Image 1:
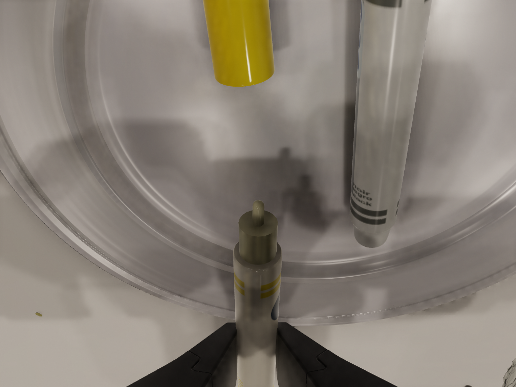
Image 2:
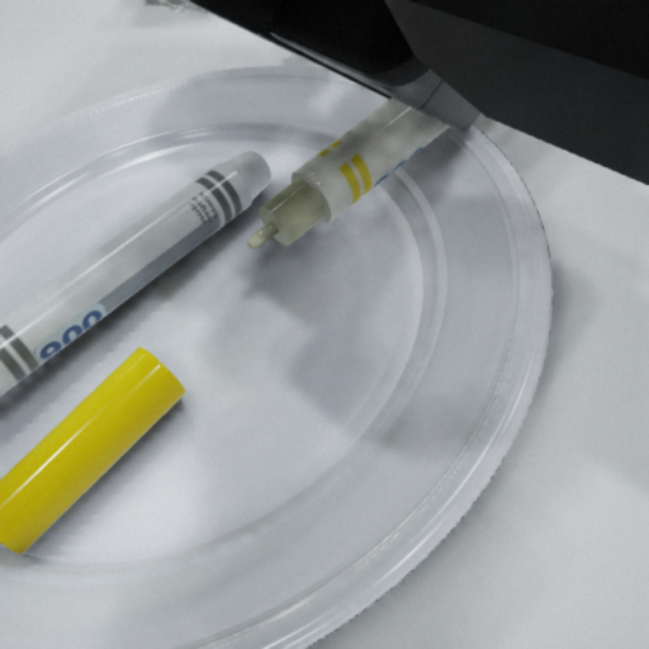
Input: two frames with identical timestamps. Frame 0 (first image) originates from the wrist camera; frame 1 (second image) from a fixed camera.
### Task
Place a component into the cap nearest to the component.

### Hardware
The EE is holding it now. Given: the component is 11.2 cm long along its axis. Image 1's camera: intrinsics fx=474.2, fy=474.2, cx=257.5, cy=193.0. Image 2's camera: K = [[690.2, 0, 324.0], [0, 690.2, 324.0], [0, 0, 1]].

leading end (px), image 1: (258, 201)
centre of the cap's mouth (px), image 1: (244, 73)
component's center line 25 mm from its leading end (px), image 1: (257, 264)
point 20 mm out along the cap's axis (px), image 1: (253, 143)
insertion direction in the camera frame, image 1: [-0.10, -0.78, -0.62]
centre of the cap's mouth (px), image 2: (162, 370)
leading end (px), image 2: (248, 246)
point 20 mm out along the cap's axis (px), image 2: (225, 308)
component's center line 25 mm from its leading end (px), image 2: (329, 184)
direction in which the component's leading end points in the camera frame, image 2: [-0.73, 0.62, -0.29]
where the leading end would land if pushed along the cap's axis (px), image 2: (143, 345)
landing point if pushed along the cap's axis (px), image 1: (244, 91)

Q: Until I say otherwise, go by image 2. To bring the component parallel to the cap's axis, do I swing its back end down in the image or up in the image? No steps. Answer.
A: up

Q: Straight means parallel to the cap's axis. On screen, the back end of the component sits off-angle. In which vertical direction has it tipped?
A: Down

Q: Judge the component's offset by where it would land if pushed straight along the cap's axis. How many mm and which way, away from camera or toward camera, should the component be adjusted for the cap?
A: 6.9 mm away from the camera.

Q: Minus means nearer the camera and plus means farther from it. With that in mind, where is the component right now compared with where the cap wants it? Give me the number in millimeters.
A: -6.9 mm

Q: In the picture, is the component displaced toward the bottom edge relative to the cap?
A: No

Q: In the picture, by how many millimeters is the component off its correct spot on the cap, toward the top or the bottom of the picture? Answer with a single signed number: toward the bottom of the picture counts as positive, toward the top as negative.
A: -6.5 mm

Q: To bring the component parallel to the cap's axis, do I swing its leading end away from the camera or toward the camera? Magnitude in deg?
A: 3° toward

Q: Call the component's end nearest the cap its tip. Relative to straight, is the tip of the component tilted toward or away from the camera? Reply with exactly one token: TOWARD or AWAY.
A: AWAY
